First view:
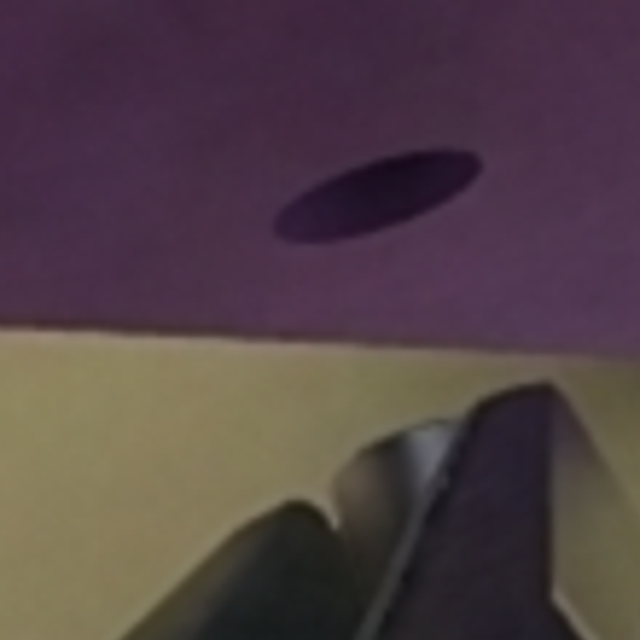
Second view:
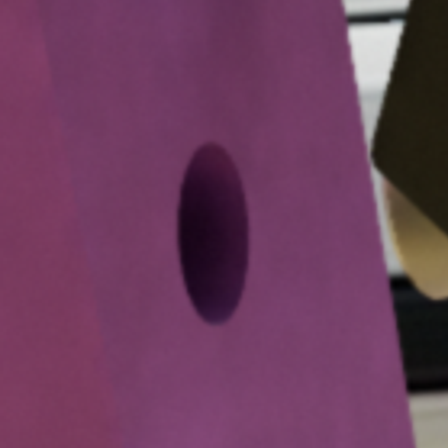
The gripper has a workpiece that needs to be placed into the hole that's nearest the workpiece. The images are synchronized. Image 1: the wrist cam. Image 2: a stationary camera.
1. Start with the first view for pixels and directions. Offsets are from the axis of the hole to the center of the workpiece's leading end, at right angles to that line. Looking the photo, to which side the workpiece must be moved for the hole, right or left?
Right
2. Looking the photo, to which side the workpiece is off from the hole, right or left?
Left
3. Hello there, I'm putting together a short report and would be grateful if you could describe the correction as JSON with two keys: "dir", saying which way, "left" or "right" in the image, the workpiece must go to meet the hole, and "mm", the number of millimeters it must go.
{"dir": "right", "mm": 2.3}
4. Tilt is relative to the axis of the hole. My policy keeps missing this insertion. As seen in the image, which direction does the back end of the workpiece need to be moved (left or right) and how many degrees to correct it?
Right, 2 degrees
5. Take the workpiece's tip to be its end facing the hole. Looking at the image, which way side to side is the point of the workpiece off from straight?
Right
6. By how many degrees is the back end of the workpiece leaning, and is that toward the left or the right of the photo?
2°, toward the left.
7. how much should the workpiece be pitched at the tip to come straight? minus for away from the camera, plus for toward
+10°
